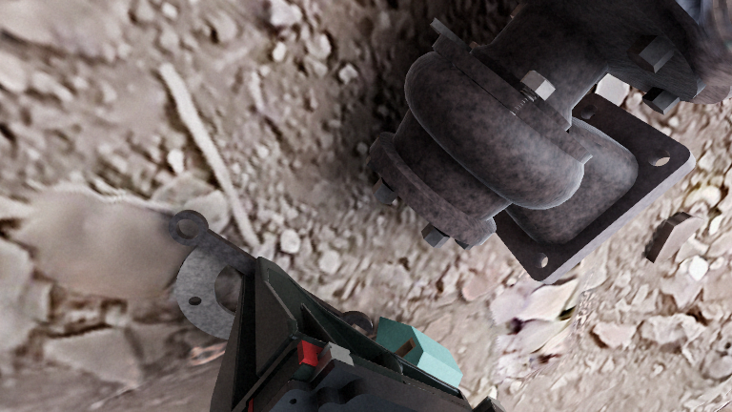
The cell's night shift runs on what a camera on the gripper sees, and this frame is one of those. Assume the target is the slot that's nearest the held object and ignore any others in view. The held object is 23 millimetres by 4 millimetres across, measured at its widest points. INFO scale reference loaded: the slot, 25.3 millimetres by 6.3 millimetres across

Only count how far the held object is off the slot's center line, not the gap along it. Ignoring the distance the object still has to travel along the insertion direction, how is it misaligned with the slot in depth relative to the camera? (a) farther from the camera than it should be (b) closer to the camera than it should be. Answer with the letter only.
b
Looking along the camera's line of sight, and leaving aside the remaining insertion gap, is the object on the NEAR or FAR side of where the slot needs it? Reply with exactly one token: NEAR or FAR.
NEAR
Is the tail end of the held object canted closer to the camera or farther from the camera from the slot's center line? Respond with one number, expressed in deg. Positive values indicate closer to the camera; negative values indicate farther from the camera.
-15.1
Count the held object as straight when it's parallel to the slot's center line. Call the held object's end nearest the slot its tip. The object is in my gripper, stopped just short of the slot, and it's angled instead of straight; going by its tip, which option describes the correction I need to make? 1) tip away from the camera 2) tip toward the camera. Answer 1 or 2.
1
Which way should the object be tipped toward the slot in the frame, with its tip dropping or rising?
rising
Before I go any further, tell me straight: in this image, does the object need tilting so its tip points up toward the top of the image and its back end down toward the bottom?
Yes
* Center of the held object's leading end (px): [366, 338]
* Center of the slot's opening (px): [396, 356]
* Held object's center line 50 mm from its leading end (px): [295, 294]
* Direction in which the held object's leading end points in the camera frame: [0.77, 0.57, 0.27]
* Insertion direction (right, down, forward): [0.67, 0.55, 0.51]
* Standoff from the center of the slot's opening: 34.4 mm
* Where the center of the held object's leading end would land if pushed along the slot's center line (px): [403, 359]
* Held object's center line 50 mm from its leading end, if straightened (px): [301, 302]
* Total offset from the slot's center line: 5.8 mm
